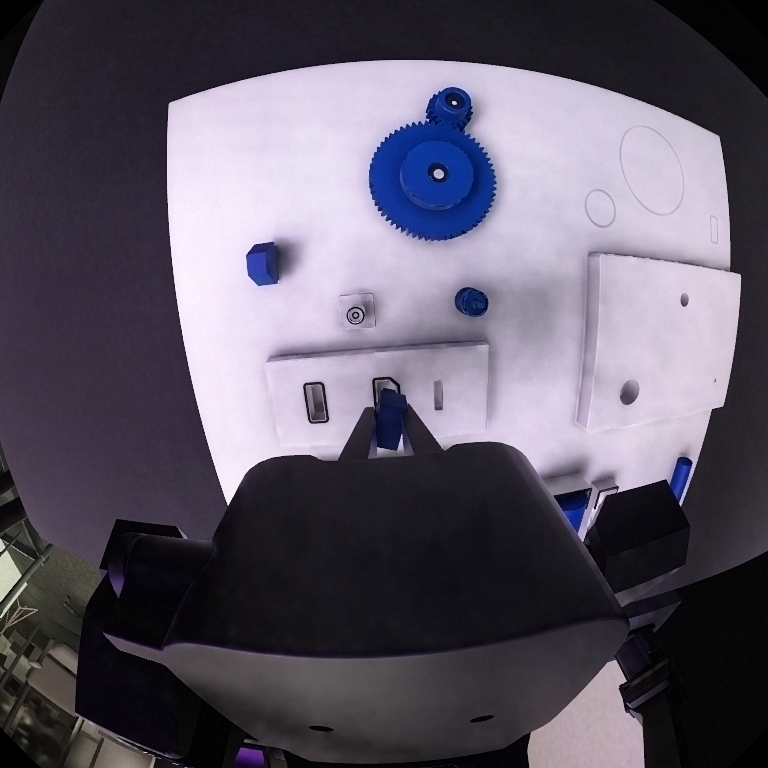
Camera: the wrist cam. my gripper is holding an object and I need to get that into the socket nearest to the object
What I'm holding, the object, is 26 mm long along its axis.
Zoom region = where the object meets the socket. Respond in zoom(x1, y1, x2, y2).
zoom(330, 340, 430, 440)
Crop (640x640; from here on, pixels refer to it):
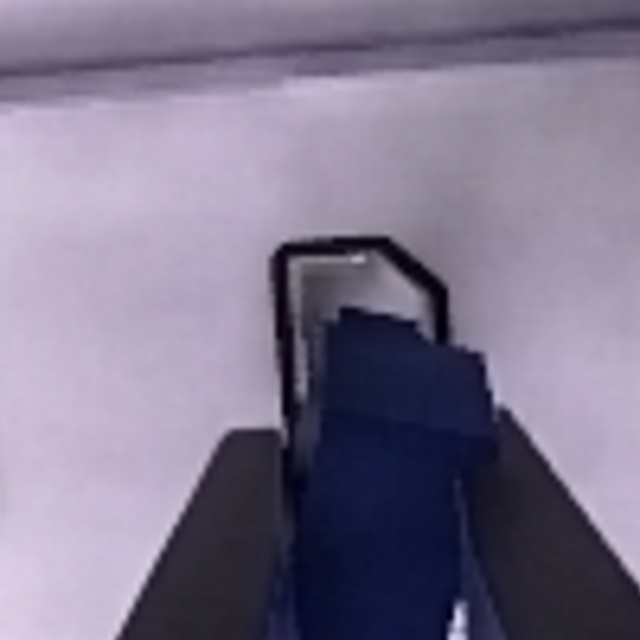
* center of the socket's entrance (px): (366, 369)
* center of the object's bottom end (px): (366, 411)
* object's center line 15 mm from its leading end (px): (372, 493)
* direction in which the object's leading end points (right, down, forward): [-0.02, -0.34, 0.94]
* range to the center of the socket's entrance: 18.3 cm
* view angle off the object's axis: 23.1°
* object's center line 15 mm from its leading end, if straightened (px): (374, 489)
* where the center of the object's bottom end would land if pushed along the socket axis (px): (362, 380)
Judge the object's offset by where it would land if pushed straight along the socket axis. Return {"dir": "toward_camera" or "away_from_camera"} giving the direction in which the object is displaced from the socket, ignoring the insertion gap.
{"dir": "away_from_camera"}
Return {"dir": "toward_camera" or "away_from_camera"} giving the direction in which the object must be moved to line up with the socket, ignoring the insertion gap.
{"dir": "toward_camera"}
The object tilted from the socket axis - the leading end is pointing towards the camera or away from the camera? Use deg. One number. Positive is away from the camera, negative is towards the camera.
-1.0
